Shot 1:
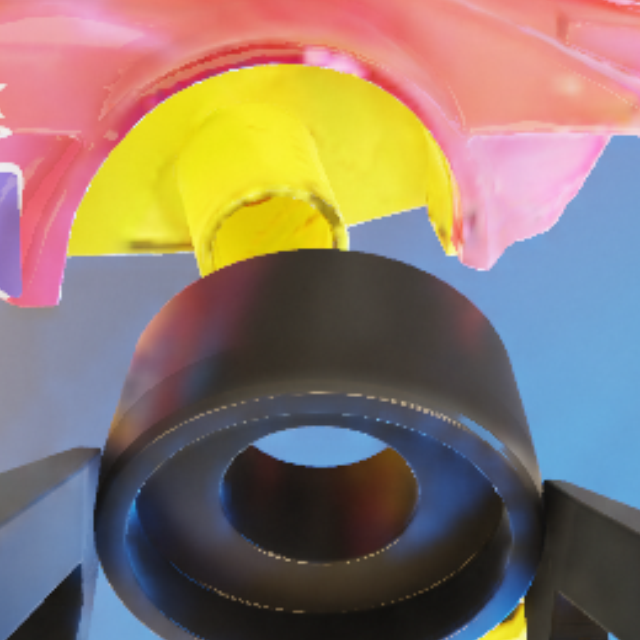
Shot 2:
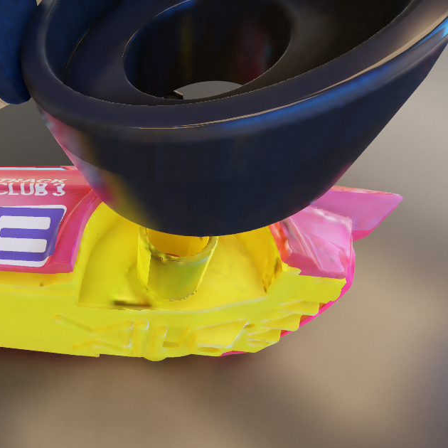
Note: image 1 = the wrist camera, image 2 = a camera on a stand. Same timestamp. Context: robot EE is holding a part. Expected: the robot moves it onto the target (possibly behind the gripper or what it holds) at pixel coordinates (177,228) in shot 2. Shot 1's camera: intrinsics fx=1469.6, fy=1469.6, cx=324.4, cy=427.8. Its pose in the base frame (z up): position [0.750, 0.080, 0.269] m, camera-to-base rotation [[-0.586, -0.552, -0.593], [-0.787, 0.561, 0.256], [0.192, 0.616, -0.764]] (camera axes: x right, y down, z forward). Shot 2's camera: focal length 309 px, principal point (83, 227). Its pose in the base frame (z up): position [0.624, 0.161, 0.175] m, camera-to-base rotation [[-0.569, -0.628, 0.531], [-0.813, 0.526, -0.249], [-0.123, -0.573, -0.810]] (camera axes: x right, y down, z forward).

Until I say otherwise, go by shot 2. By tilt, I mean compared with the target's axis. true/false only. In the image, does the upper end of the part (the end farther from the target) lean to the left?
true
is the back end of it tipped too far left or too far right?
left
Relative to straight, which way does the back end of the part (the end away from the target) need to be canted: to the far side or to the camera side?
Far side
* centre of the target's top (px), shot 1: (274, 253)
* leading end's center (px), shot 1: (321, 399)
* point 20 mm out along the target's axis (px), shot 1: (301, 340)
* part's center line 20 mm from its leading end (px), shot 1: (319, 531)
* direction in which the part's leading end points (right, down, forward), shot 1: [0.01, -0.70, 0.71]
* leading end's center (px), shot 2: (200, 125)
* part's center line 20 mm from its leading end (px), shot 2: (199, 5)
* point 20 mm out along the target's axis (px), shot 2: (189, 173)
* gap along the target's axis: 32 mm
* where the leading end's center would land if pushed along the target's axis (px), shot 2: (178, 228)
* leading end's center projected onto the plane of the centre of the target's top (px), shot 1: (274, 253)
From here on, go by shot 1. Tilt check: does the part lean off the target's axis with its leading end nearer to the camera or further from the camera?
nearer
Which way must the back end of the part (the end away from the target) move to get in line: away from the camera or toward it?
Toward it
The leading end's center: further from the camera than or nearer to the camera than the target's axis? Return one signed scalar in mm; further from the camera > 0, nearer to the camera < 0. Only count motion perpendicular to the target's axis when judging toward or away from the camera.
0
